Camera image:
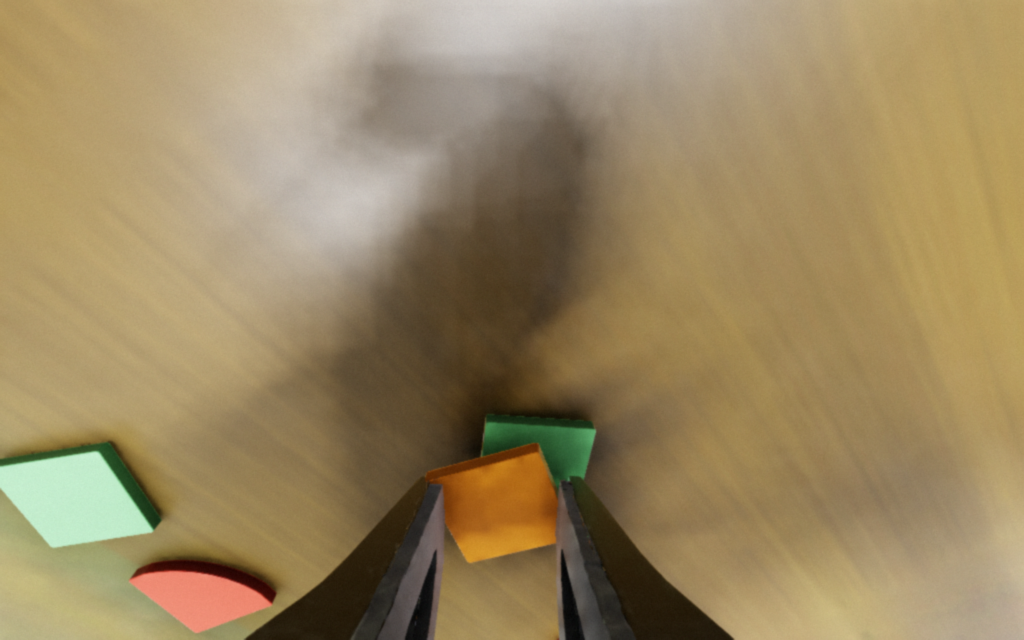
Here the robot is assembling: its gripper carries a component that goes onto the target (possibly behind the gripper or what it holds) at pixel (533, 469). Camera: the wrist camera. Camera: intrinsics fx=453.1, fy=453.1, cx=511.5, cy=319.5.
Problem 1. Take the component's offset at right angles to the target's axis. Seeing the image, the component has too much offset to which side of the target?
The left

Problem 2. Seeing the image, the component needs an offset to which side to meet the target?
The right

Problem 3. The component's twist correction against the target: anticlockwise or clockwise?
The twist correction is clockwise.

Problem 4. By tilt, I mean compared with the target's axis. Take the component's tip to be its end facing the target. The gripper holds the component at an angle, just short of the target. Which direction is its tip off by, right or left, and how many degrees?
Right, 4.6 degrees

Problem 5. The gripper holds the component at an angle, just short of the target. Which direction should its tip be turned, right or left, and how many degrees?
Left, 4.6 degrees

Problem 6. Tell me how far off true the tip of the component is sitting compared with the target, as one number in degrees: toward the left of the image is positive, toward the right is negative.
-4.6°

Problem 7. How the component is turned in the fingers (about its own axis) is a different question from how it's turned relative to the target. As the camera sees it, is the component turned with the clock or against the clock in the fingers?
against

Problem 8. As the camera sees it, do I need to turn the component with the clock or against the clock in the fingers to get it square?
with
